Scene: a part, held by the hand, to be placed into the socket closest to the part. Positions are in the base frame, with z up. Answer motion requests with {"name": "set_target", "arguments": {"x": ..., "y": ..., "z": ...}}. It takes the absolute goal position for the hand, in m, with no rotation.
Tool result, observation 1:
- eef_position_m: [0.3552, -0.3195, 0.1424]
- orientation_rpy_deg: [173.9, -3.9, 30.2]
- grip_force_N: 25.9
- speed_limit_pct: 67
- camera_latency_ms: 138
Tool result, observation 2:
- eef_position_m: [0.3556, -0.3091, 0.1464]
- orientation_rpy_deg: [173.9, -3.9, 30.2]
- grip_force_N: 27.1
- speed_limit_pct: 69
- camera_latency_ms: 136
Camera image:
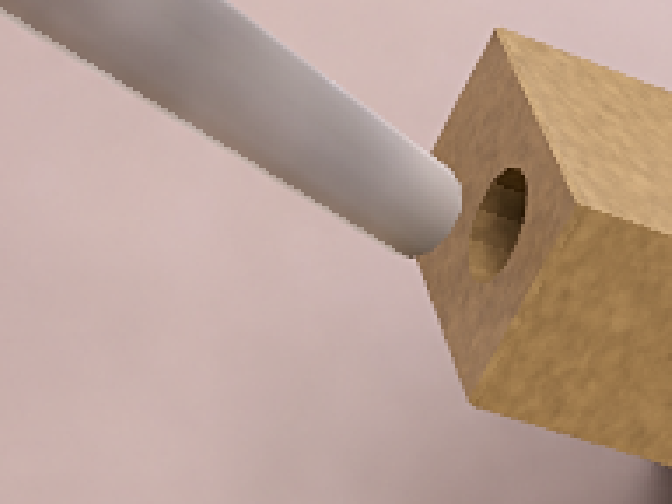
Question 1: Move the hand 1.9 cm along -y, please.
{"name": "set_target", "arguments": {"x": 0.3556, "y": -0.3281, "z": 0.1464}}
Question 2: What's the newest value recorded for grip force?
27.1 N
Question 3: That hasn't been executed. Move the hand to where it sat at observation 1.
{"name": "set_target", "arguments": {"x": 0.3552, "y": -0.3195, "z": 0.1424}}
